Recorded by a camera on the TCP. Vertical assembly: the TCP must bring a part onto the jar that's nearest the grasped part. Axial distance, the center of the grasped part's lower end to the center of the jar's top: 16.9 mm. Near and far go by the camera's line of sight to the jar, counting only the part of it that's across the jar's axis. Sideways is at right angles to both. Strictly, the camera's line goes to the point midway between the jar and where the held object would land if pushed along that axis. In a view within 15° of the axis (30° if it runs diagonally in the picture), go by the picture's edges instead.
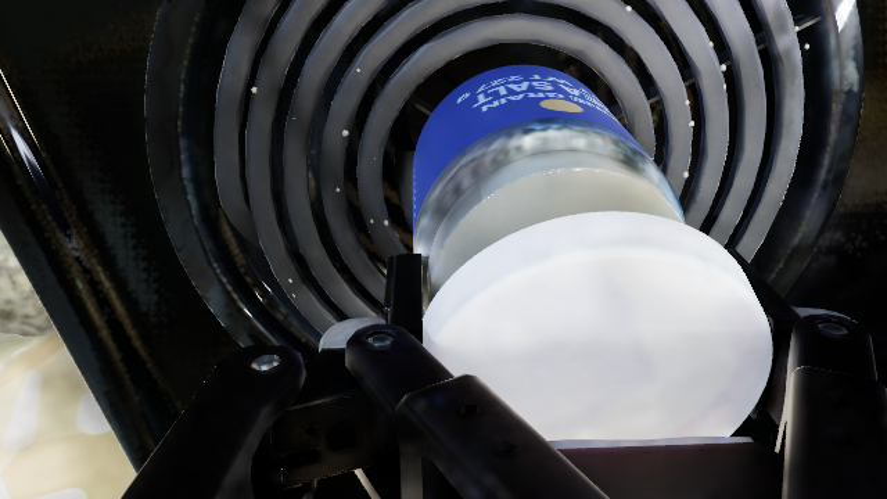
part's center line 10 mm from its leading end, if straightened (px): [594, 379]
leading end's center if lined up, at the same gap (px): [580, 338]
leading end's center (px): [582, 349]
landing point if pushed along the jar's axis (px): [565, 306]
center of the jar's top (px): [563, 296]
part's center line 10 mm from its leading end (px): [593, 387]
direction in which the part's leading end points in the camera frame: [-0.04, -0.59, 0.81]
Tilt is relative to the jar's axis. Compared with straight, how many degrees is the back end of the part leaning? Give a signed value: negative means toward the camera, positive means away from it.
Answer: +10°
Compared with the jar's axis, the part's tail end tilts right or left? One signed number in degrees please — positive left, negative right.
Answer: 4
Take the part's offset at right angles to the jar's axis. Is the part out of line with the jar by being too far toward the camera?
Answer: No
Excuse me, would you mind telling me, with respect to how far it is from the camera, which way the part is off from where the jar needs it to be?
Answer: Too far from the camera
